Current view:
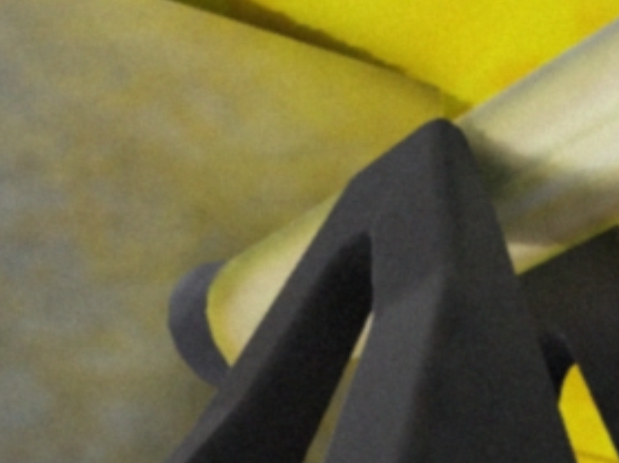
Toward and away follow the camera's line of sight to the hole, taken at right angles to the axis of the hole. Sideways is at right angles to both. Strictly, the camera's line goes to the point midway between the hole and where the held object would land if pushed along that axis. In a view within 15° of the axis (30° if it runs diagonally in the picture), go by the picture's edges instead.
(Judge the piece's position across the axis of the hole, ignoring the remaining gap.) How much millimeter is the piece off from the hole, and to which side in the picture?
1.6 mm to the right
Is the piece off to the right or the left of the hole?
It's off to the right.
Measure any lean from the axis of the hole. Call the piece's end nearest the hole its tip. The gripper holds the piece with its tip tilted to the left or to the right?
The tip is tilted to the left.
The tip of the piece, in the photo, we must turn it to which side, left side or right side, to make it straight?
right
